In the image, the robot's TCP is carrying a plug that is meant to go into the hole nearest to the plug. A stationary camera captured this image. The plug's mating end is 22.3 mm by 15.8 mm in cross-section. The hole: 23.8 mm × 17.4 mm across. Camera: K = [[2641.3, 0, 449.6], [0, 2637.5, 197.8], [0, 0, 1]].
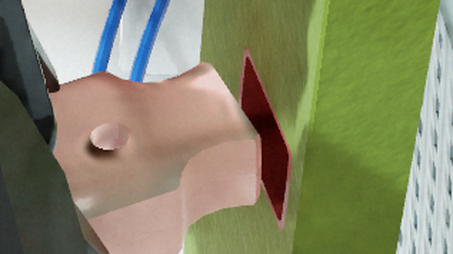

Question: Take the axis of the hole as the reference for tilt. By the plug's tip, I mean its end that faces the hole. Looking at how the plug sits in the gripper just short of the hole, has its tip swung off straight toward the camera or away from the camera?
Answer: Its tip has swung 5° away from the camera.
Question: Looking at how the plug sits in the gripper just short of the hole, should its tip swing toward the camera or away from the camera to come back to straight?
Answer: Its tip should swing 5° toward the camera.
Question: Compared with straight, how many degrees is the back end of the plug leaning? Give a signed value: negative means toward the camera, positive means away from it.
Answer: -5°
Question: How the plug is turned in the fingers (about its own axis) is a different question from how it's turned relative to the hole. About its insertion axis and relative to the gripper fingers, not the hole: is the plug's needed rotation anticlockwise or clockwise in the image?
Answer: clockwise
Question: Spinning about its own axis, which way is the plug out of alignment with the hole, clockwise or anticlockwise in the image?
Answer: It's out anticlockwise.
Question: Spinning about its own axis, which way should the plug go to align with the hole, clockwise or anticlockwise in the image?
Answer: It should go clockwise.
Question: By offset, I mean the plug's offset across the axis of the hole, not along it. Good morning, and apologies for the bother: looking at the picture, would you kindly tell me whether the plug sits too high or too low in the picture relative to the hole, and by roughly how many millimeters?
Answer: Too high, by 2.0 mm
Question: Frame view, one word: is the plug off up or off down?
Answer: up
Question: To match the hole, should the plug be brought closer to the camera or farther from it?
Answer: Closer
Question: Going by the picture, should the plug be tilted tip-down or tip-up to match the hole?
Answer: tip-down
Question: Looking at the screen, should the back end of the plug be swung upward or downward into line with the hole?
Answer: upward
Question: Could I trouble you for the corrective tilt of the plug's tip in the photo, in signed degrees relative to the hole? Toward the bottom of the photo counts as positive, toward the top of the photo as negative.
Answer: +5°
